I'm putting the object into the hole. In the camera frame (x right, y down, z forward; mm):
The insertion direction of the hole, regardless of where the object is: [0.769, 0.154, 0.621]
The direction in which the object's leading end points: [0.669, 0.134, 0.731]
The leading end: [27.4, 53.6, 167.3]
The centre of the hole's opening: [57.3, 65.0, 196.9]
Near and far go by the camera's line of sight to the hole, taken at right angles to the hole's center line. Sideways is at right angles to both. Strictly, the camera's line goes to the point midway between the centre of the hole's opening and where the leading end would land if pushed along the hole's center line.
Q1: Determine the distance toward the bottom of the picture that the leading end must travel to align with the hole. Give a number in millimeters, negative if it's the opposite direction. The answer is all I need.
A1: +3.4

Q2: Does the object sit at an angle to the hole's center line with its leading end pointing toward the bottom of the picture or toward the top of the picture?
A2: up

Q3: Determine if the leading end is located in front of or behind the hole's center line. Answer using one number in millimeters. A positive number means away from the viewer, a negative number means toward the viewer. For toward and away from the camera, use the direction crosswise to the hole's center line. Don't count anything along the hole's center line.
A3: -5.4

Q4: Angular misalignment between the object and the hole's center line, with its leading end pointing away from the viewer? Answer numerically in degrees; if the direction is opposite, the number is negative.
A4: +8
